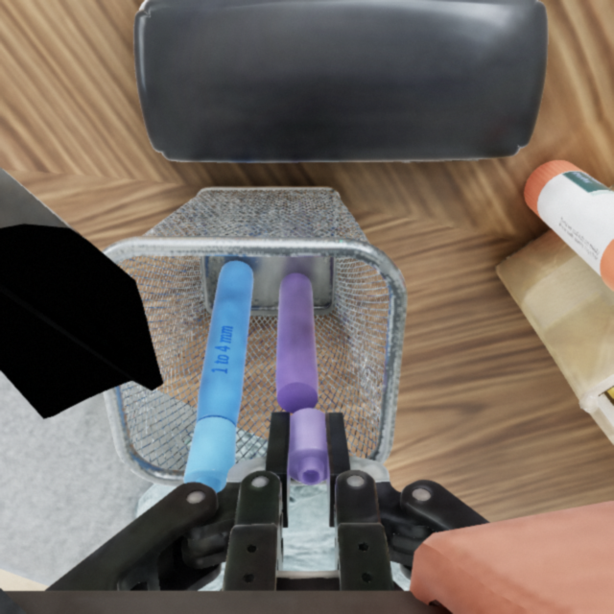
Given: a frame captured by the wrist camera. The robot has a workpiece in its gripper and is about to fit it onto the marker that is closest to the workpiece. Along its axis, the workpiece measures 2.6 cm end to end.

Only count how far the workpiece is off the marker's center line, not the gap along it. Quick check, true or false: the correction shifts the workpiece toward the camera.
True
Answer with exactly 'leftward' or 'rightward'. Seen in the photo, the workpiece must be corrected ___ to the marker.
leftward
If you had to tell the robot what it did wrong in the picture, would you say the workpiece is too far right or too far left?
I'd say it's too far right.
